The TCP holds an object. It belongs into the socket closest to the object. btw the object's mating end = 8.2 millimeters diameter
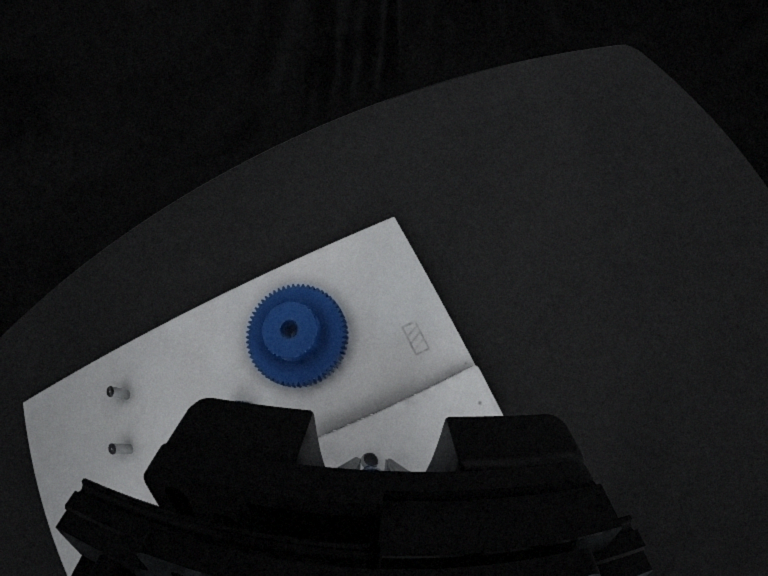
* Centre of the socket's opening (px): [369, 461]
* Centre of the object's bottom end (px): [370, 472]
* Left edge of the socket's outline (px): [360, 460]
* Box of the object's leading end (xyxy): [362, 465, 378, 480]
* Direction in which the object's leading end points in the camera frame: [-0.06, 0.36, 0.93]
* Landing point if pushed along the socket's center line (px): [371, 470]

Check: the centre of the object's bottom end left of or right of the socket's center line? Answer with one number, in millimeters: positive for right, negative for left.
1.4

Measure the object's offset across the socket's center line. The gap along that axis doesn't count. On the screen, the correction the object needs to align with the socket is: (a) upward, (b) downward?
(a) upward
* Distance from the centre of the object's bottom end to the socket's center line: 5.1 mm
